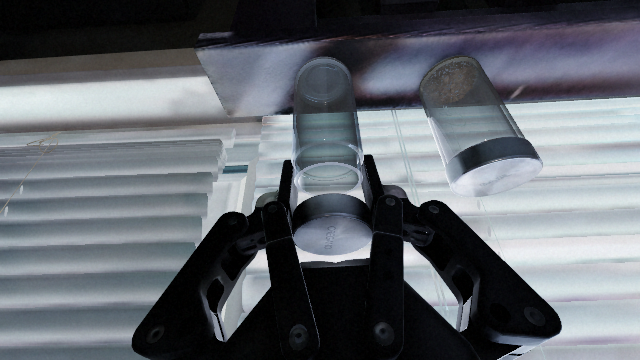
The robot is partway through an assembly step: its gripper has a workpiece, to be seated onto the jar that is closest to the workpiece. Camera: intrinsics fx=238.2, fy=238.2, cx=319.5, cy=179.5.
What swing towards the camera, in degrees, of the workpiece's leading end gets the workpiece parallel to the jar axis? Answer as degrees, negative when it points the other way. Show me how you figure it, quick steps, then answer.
If it were straight, the workpiece would be seen about 68° from end-on
It's seen about 57° from end-on
Its tail end leans 68 - 57 = 11° closer to the camera, so its leading end points farther from the camera
Answer: 11

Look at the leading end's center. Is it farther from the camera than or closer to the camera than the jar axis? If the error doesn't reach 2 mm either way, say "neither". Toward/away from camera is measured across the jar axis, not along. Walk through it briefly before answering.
Leading end at (331, 217), jar at (328, 181)
Gap along the axis ≈ 16.0 mm
Pushed straight on, it lands at (330, 192)
Its miss has a component of 10.5 px farther from the camera
Scale that way ≈ 0.83 px/mm
Offset = 10.5 / 0.83 = 12.7 mm
Answer: Farther

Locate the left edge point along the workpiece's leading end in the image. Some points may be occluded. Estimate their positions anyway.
(292, 219)

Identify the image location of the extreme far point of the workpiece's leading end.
(332, 236)

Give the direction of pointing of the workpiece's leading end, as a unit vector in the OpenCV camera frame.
[-0.02, -0.74, 0.67]
